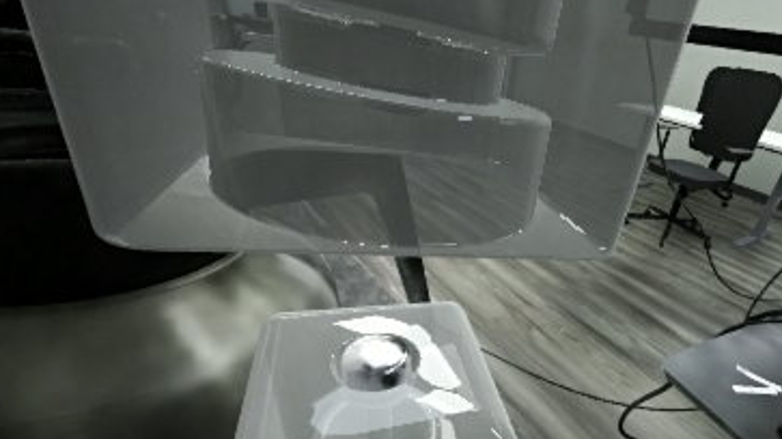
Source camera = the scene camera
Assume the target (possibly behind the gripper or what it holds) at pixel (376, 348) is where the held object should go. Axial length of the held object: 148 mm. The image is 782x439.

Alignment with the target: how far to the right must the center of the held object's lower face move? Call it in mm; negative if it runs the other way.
-2.7
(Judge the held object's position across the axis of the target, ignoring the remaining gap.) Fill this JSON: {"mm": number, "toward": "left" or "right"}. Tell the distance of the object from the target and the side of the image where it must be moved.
{"mm": 2.7, "toward": "left"}
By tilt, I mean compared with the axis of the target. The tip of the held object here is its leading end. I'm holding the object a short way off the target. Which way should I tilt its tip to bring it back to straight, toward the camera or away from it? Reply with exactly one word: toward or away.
away
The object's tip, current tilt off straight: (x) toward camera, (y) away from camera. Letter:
x
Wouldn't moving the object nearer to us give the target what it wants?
No
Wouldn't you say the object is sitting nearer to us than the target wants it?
Yes
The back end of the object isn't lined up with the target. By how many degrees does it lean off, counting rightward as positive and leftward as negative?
+3°
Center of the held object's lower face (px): (390, 185)
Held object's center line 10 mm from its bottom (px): (394, 108)
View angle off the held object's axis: 74 degrees
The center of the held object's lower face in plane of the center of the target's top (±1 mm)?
No
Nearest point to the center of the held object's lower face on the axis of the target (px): (371, 172)
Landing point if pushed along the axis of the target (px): (391, 364)
